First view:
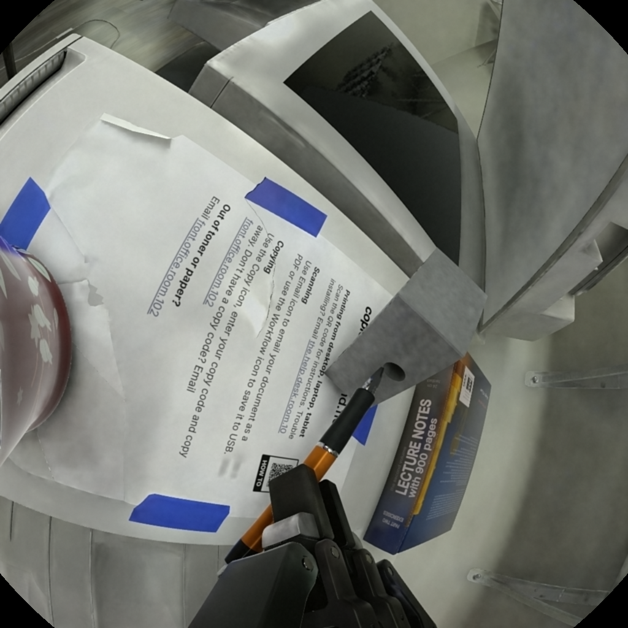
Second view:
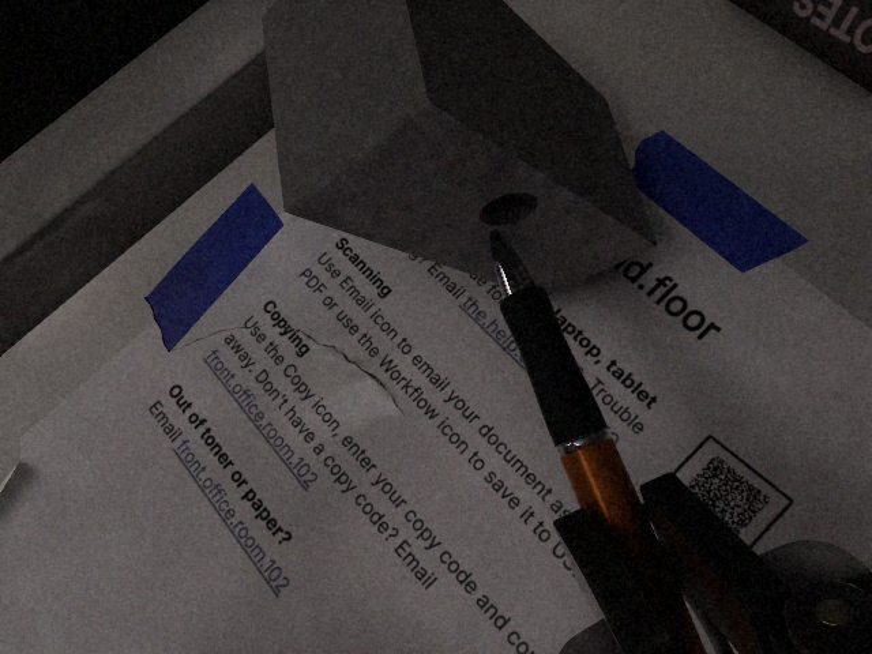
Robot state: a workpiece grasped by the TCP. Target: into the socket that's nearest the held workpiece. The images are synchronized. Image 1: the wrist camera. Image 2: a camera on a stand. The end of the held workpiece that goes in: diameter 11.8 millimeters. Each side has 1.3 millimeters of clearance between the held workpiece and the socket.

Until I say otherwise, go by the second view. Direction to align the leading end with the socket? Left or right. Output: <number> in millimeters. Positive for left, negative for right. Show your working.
Leading end at [494, 231], socket at [508, 209]
Gap along the axis ≈ 2.3 mm
Pushed straight in, it lands at [492, 223]
Its miss has a component of 19.6 px left
Scale that way ≈ 4.17 px/mm
Offset = 19.6 / 4.17 = 4.7 mm
=> -4.7
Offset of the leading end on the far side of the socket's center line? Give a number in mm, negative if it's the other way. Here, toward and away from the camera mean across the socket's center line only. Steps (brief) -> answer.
The second view: leading end at [494, 231], socket at [508, 209]
The first view: leading end at [382, 368], socket at [394, 372]
Let g be the gap along the axis, d the offset away from the second view's camera, and s the offset to the right in the second view
s ≈ -4.7 mm
In the second view it looks 4.1 mm out along the axis: 0.88 g + 0.48 d + 0.01 s = 4.1
In the first view it looks -6.6 mm across the axis (right is positive): -0.67 d + 0.74 s = -6.6
Solving: g = 2.2 mm, d = 4.7 mm
=> +4.7
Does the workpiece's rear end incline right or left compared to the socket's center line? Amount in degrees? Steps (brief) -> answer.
Leading end at [494, 231]
50 mm back along its center line: [575, 423]
If it were straight, that would be at [543, 432]
The difference has a component of 33.0 px right
At about 4.63 px/mm, that's 33.0 / 4.63 = 7.1 mm
Its rear end leans asin(7.1 / 50) = 8° that way, so its leading end points left
=> 8° right
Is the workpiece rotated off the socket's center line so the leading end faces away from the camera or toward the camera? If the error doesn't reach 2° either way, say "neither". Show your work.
If it were straight, the workpiece would be seen about 63° from end-on
It's seen about 66° from end-on
Its rear end leans 66 - 63 = 3° away from the camera, so its leading end points toward the camera
=> Toward
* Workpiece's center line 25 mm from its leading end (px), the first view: [359, 404]
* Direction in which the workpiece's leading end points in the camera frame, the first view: [0.58, -0.66, 0.48]
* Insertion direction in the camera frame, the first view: [0.63, -0.54, 0.56]
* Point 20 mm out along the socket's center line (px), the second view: [528, 285]
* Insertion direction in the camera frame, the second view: [-0.18, -0.92, 0.33]
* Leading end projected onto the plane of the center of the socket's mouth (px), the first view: [384, 365]
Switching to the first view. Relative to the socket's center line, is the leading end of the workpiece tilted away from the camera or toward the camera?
Toward
